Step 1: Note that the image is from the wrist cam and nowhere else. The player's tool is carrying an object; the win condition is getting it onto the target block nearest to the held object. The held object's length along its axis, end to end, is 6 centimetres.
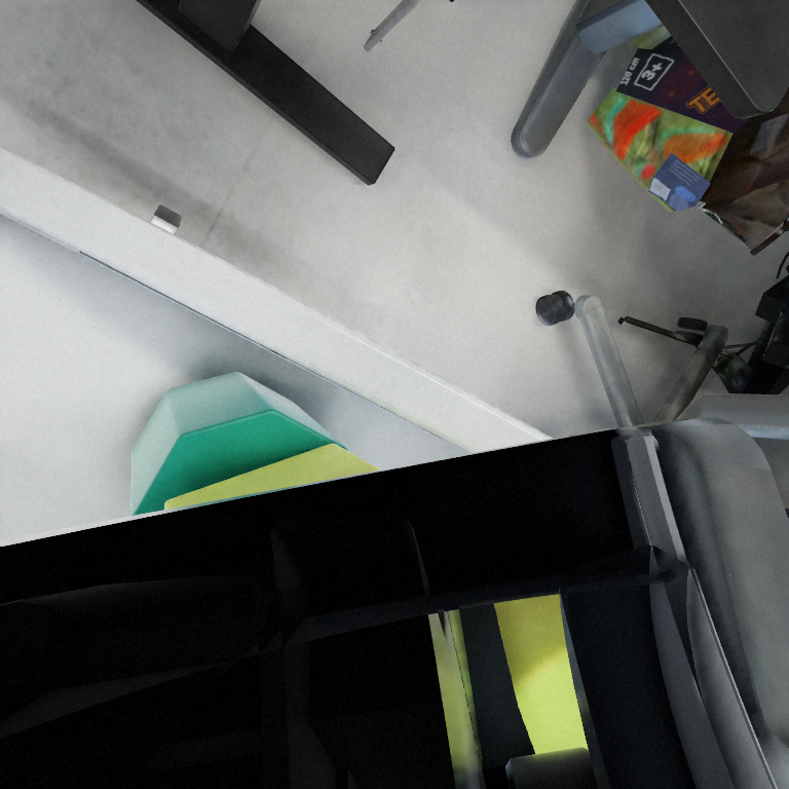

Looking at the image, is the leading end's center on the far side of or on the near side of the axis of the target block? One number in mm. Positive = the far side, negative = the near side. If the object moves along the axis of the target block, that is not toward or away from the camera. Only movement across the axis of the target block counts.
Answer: +4
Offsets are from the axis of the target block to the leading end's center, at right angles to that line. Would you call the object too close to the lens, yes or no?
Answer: No
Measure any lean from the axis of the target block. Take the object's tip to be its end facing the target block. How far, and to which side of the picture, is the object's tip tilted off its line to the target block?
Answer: 8° to the left
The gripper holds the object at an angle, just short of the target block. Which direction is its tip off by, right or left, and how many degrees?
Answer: Left, 8 degrees
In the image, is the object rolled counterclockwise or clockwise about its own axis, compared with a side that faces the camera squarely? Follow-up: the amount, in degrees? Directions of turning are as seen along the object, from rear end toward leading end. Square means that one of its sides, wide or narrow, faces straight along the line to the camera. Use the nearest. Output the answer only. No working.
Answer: Clockwise, 24°
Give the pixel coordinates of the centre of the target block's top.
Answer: (256, 526)
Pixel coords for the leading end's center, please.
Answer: (272, 548)
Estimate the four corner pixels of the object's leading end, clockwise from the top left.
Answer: (161, 500), (333, 440), (361, 587), (208, 662)
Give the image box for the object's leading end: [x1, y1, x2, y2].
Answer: [161, 440, 361, 662]
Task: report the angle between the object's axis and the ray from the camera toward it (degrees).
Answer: 32°
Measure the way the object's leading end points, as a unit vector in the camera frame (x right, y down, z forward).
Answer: [-0.52, -0.17, 0.83]
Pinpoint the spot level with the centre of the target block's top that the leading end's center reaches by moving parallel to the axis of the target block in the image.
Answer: (269, 542)
